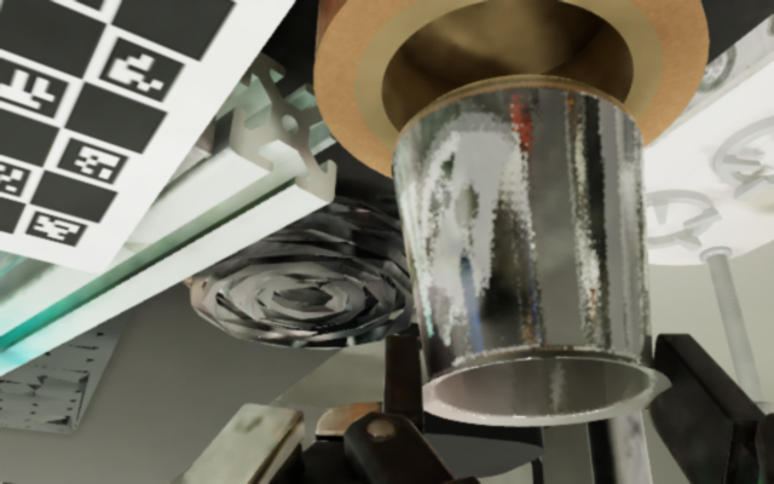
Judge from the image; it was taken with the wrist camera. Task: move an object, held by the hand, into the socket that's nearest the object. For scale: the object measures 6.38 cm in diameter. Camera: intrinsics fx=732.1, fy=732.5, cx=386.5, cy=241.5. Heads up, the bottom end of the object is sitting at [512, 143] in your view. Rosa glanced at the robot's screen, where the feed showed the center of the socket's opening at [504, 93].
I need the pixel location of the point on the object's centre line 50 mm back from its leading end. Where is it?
[527, 321]
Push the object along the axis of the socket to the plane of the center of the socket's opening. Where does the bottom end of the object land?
[509, 110]
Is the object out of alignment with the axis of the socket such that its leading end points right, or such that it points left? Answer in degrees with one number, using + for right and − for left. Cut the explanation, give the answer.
0
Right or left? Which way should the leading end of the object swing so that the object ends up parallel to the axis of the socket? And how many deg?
0 deg
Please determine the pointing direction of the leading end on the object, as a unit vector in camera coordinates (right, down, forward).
[0.01, -0.89, 0.46]
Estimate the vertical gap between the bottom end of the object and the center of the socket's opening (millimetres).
11.0 mm
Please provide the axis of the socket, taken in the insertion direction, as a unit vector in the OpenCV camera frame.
[0.01, -0.87, 0.49]
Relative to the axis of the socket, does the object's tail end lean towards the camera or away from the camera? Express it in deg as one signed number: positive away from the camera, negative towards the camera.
2
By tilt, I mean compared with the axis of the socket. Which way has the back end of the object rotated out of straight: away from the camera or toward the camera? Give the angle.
Away from the camera, 2°
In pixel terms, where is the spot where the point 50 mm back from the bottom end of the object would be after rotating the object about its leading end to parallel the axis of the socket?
[528, 318]
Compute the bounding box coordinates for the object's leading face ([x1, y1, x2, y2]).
[402, 70, 625, 199]
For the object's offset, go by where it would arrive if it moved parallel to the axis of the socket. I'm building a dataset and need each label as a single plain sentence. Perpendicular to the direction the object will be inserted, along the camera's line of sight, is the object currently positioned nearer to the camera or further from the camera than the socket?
It is positioned further from the camera.
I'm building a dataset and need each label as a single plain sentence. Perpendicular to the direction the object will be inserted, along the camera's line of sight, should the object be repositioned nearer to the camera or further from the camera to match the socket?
It should be repositioned nearer to the camera.
